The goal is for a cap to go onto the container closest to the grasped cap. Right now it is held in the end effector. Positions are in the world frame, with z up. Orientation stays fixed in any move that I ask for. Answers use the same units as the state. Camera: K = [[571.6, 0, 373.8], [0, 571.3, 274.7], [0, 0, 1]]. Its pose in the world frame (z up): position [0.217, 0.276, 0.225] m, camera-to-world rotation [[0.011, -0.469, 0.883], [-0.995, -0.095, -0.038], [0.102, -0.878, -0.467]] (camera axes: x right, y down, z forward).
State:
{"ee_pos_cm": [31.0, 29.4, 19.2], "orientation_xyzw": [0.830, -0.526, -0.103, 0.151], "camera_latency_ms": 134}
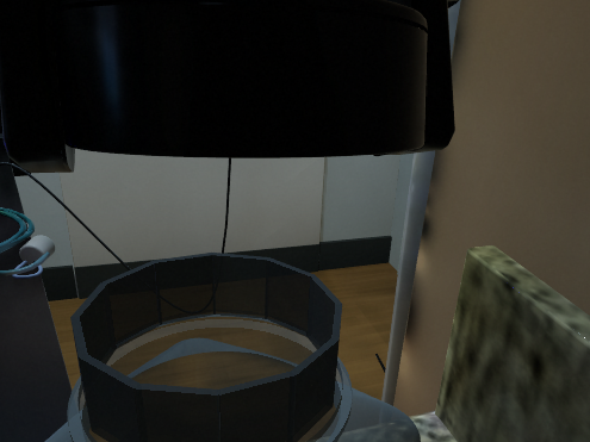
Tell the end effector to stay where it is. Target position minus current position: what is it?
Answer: [0.0, 0.0, 0.0]
